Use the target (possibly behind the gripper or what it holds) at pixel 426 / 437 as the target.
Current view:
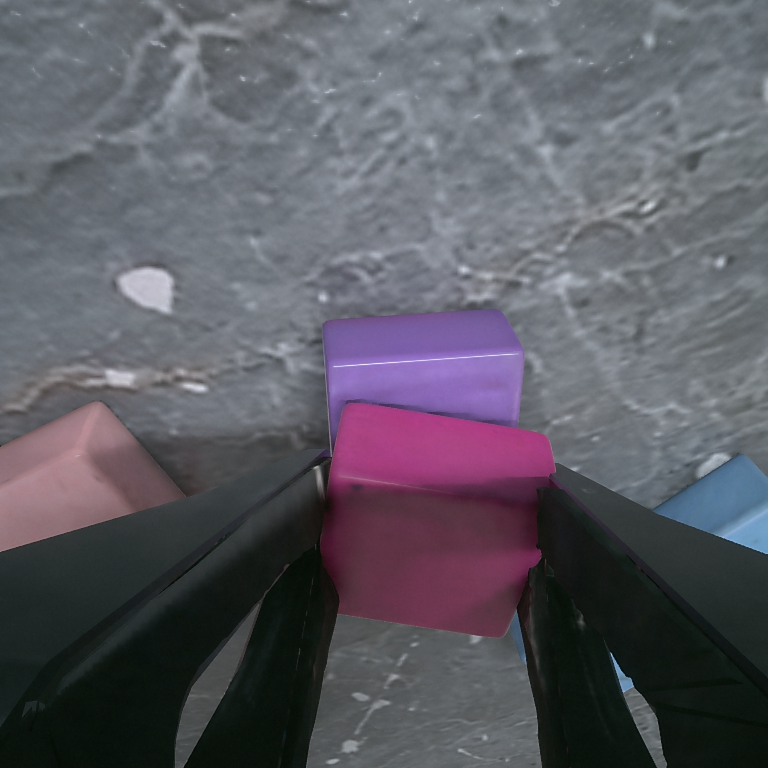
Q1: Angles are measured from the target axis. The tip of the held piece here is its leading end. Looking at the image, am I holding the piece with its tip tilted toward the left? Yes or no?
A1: No
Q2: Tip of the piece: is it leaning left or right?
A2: Right.
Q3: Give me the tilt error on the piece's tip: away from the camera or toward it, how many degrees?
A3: Toward the camera, 3°
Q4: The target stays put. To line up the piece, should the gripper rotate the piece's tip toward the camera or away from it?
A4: Rotate the tip 3° away from the camera.
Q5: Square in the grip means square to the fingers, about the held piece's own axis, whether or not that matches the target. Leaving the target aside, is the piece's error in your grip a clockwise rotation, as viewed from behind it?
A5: Yes
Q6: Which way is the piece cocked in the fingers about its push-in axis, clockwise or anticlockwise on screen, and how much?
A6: clockwise, 11°
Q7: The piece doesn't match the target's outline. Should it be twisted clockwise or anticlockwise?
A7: anticlockwise
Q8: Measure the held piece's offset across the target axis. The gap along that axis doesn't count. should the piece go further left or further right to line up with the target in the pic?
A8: further right
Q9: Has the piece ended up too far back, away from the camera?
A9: Yes
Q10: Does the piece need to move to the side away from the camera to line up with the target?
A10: No
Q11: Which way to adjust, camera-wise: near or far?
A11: Near.
